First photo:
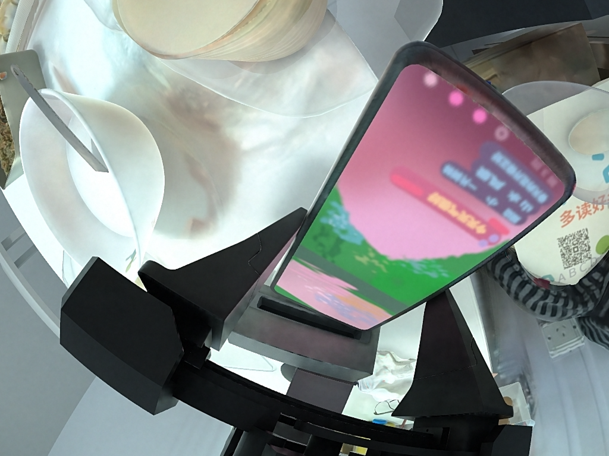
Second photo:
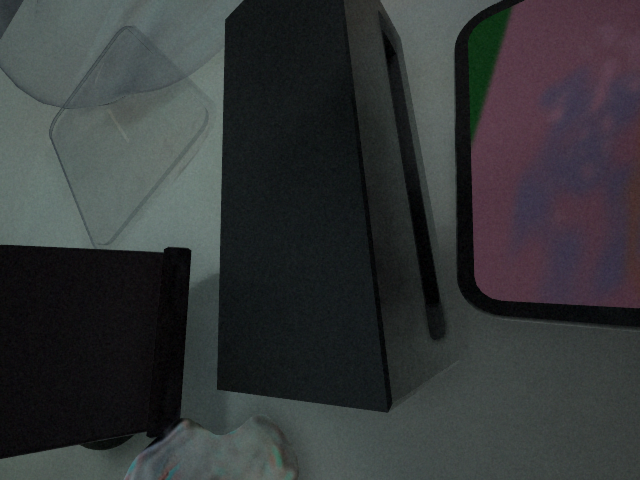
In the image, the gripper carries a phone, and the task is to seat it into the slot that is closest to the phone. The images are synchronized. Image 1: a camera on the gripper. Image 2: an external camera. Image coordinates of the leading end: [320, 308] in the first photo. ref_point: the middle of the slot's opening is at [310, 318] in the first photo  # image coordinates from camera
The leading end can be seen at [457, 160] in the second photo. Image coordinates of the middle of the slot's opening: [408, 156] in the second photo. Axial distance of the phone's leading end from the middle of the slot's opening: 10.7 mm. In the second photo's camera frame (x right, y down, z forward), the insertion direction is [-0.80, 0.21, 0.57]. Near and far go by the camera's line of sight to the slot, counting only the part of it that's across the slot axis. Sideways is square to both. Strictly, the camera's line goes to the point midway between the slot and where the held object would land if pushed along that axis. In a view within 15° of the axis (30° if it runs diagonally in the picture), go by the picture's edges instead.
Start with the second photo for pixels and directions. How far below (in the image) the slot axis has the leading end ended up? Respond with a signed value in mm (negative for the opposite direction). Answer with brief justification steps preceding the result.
Leading end at [457, 160], slot at [408, 156]
Gap along the axis ≈ 10.7 mm
Pushed straight in, it lands at [417, 174]
Its miss has a component of 20.1 px toward the bottom of the picture
Scale that way ≈ 3.64 px/mm
Offset = 20.1 / 3.64 = 5.5 mm
Final answer: 5.5

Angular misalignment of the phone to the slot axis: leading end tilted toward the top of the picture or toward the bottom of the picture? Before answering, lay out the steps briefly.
Leading end at [457, 160]
20 mm back along its center line: [555, 139]
If it were straight, that would be at [553, 127]
The difference has a component of 11.9 px toward the bottom of the picture
At about 4.55 px/mm, that's 11.9 / 4.55 = 2.6 mm
Its rear end leans asin(2.6 / 20) = 7° that way, so its leading end points toward the top of the picture
Final answer: Up

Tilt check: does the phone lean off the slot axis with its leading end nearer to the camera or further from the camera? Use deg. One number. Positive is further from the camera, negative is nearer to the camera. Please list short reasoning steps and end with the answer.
If it were straight, the phone would be seen about 83° from end-on
It's seen about 79° from end-on
Its rear end leans 83 - 79 = 4° nearer to the camera, so its leading end points further from the camera
Final answer: 4

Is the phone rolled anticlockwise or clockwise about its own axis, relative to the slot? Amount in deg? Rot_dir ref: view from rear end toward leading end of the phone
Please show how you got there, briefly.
Across its leading end, its midline runs from [455, 47] to [459, 298]
Matched to the slot, that would run from [454, 42] to [461, 298]
So it's rolled about 3° clockwise
Final answer: Clockwise, 3 degrees

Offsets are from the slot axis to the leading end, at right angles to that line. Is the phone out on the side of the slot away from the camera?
Yes

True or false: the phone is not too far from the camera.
False

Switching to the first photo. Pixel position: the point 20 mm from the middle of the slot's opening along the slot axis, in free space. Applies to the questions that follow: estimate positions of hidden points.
[316, 308]

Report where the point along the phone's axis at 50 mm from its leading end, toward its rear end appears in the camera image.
[353, 279]

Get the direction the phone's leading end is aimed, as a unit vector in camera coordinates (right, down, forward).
[-0.32, 0.56, 0.77]

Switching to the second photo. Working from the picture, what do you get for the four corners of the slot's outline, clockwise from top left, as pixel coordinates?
[381, 27], [396, 52], [440, 307], [426, 307]

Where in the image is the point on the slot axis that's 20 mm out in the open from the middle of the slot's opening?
[492, 123]

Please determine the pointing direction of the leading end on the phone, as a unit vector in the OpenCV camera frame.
[-0.79, 0.06, 0.61]

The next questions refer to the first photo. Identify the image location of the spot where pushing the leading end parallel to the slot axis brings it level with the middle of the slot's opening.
[316, 313]
